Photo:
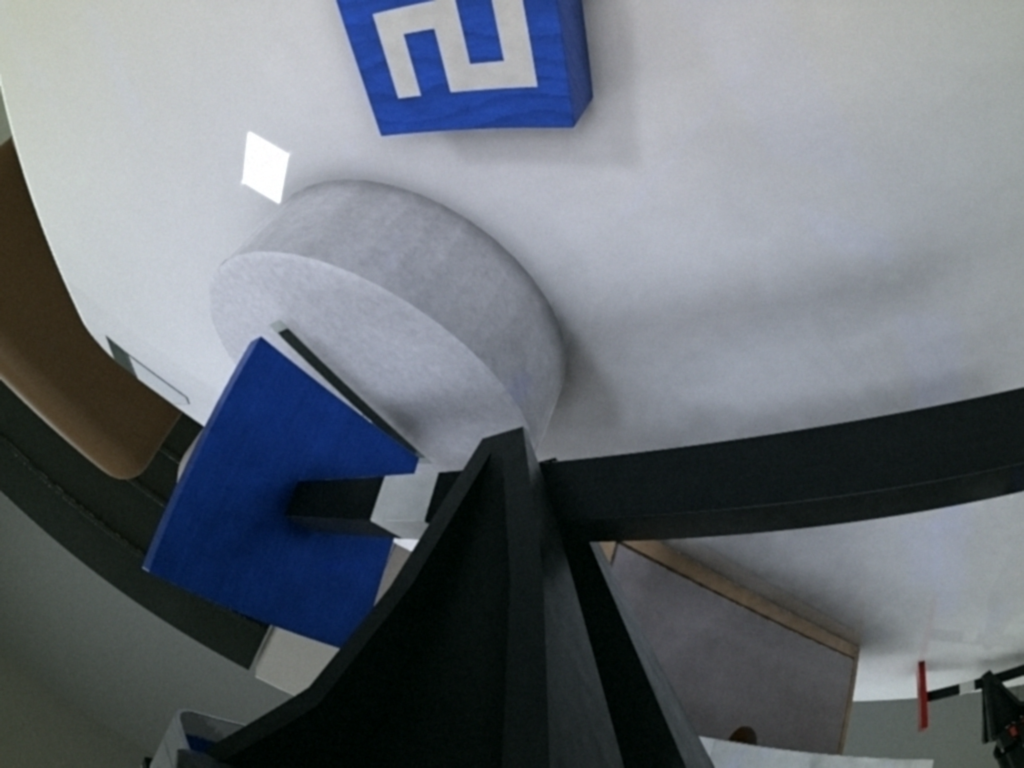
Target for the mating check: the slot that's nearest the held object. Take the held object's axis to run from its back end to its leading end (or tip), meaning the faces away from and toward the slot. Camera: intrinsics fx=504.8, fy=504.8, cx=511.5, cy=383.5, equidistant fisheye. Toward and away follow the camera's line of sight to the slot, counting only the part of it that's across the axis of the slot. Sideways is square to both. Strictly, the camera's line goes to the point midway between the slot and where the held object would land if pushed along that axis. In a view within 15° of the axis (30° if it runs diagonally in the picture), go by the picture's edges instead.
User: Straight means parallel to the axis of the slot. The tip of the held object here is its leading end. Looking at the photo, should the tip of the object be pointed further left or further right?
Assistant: It should be pointed further right.
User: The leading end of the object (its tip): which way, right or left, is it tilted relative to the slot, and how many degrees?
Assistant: Left, 7°
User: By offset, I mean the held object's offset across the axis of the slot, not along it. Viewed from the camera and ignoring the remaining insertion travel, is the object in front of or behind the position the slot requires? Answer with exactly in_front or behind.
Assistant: in_front
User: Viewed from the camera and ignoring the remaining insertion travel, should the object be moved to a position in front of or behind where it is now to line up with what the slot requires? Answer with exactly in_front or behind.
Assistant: behind
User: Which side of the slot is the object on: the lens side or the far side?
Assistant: the lens side
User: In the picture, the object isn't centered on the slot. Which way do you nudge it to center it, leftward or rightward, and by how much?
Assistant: Rightward, 3.4 mm
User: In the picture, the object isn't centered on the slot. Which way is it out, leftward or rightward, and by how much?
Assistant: Leftward, 3.4 mm
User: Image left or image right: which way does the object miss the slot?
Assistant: Image left
